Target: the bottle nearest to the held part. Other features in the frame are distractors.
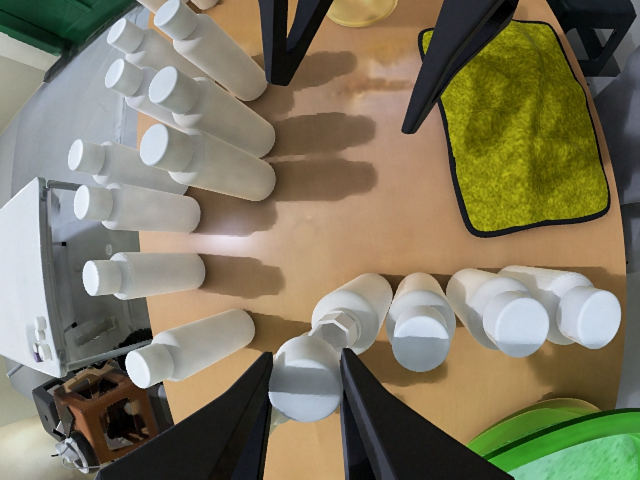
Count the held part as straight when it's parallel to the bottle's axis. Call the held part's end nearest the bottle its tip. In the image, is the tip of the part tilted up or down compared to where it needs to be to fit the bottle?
up
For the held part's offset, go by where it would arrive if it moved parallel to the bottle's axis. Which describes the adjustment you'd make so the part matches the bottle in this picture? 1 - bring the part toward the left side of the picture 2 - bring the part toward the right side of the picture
2
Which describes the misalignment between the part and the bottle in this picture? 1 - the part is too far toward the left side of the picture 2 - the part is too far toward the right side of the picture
1
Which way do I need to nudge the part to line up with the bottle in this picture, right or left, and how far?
Right, 4 mm
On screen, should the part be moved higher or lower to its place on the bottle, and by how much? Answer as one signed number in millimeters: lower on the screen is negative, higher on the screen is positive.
+5 mm
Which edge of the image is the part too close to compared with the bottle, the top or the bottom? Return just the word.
bottom
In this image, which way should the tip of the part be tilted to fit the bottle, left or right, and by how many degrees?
Right, 18 degrees
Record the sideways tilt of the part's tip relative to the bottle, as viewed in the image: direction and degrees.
Left, 18°
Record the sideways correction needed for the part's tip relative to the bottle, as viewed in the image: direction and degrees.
Right, 18°
